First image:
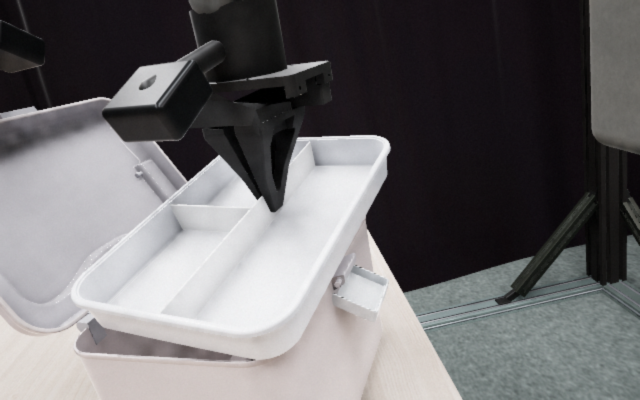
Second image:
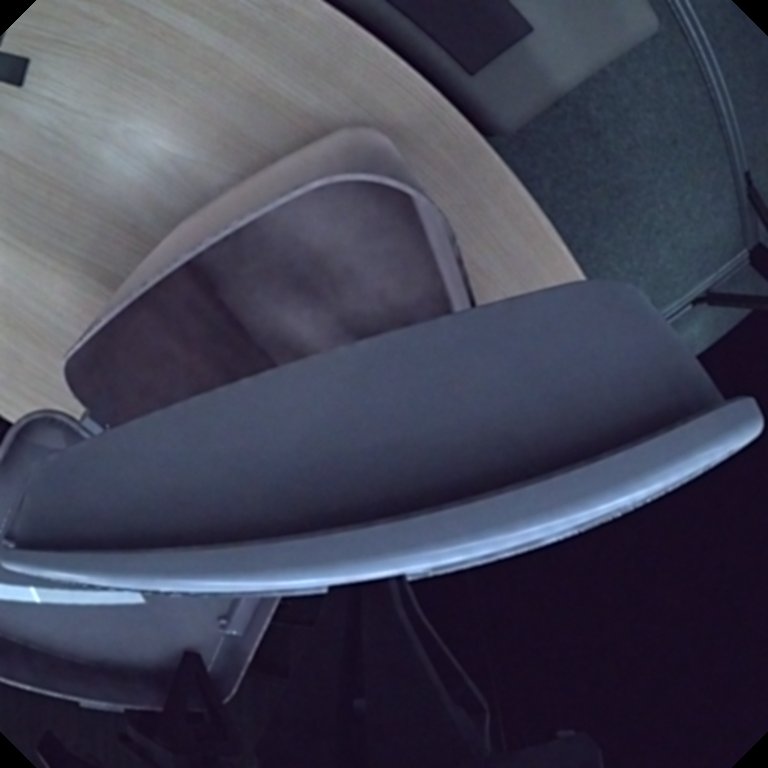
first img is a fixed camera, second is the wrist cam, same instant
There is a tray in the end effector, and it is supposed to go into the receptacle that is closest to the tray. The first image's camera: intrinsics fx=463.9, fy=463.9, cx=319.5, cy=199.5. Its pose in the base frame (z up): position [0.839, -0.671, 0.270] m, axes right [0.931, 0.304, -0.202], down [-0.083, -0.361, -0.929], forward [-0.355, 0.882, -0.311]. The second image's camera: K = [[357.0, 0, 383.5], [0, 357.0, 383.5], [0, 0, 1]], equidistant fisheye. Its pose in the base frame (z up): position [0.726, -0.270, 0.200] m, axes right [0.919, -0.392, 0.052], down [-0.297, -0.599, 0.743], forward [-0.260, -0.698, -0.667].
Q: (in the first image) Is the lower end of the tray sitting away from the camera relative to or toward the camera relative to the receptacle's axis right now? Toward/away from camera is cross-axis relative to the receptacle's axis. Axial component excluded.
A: Toward
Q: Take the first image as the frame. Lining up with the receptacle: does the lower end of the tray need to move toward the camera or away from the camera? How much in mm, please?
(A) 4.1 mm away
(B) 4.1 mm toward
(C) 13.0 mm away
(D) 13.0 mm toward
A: C
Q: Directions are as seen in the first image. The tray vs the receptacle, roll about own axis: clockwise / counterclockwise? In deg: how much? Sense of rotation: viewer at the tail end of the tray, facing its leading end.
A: 6° clockwise
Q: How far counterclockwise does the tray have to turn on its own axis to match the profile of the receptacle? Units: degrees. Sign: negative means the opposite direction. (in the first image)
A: 6
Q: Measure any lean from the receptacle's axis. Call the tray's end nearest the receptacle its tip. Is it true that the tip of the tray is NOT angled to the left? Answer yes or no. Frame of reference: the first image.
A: yes
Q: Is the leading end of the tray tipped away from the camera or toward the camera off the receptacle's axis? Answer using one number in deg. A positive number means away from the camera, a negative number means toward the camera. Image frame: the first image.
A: 11
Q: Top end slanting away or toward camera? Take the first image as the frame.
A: toward
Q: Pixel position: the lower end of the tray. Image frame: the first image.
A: [259, 235]
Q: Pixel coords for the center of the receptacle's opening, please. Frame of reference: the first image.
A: [242, 265]
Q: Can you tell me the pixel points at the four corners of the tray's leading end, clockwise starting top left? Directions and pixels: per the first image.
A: [85, 326], [246, 168], [392, 167], [286, 367]
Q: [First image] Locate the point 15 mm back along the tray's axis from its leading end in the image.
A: [254, 219]
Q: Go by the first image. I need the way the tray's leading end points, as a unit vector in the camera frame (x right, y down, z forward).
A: [0.22, 0.84, 0.49]
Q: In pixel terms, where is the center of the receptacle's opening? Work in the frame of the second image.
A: [329, 470]
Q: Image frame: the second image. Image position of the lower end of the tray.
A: [379, 513]
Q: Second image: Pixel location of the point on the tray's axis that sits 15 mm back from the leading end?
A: [386, 550]
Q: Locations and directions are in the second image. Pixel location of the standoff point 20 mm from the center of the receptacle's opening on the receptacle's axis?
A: [328, 511]
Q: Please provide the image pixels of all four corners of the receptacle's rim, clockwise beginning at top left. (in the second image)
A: [48, 375], [414, 144], [519, 507], [312, 547]
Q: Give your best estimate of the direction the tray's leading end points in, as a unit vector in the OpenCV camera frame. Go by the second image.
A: [-0.17, -0.83, 0.53]
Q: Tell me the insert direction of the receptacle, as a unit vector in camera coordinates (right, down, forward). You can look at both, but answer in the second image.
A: [-0.05, -0.74, 0.67]
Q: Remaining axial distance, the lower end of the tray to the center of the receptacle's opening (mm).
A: 24.6 mm
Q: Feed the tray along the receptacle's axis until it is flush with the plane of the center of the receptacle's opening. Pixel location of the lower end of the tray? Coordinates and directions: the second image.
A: [377, 460]
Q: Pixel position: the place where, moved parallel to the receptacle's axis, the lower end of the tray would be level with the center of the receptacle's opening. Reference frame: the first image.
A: [267, 265]
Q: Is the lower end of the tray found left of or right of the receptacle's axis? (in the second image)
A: Right
